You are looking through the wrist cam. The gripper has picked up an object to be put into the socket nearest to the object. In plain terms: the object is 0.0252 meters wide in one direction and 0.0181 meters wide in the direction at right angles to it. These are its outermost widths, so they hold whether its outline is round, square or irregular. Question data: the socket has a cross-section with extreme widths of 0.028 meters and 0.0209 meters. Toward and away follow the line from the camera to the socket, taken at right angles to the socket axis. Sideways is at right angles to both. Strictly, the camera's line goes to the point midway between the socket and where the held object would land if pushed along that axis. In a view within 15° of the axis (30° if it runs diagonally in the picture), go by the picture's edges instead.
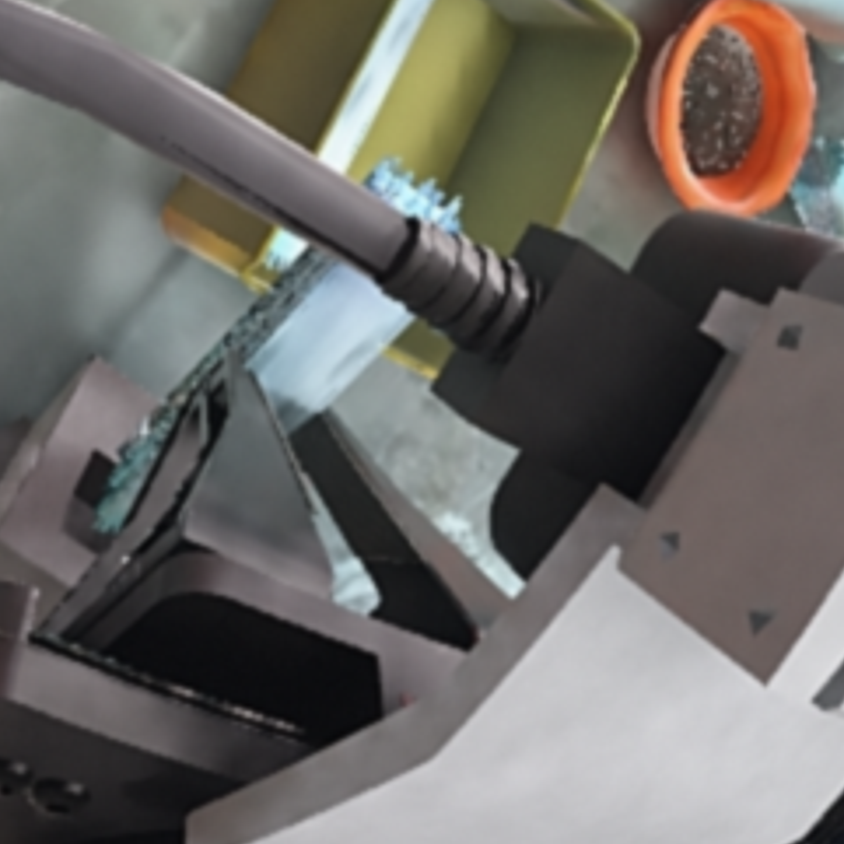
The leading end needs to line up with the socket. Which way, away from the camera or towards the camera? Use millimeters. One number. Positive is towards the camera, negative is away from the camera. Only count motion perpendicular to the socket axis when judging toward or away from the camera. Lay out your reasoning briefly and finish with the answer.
Leading end at [133, 508], socket at [114, 511]
Gap along the axis ≈ 3.0 mm
Pushed straight in, it lands at [126, 514]
Its miss has a component of 6.8 px away from the camera
Scale that way ≈ 3.06 px/mm
Offset = 6.8 / 3.06 = 2.2 mm
So: 2.2
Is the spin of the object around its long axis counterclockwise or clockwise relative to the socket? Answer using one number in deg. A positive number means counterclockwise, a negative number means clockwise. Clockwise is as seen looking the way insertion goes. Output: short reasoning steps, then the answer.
Across its leading end, its midline runs from [99, 487] to [167, 528]
Matched to the socket, that would run from [100, 486] to [167, 529]
So it's rolled about 2° counterclockwise
So: 2
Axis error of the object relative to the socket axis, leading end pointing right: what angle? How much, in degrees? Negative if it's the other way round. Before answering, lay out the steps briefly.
Leading end at [133, 508]
50 mm back along its center line: [263, 375]
If it were straight, that would be at [268, 375]
The difference has a component of 3.9 px left
At about 5.13 px/mm, that's 3.9 / 5.13 = 0.8 mm
Its back end leans asin(0.8 / 50) = 1° that way, so its leading end points right
So: 1
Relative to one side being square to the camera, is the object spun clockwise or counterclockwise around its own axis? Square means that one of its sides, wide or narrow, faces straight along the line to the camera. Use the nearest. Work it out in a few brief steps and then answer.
Across its leading end, its midline runs from [99, 487] to [167, 528]
Square to the camera, that would run from [104, 480] to [163, 535]
So it's rolled about 18° counterclockwise
So: counterclockwise
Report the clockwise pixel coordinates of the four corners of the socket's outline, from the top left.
[94, 447], [167, 497], [136, 580], [55, 527]
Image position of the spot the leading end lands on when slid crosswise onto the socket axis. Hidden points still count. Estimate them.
[121, 505]
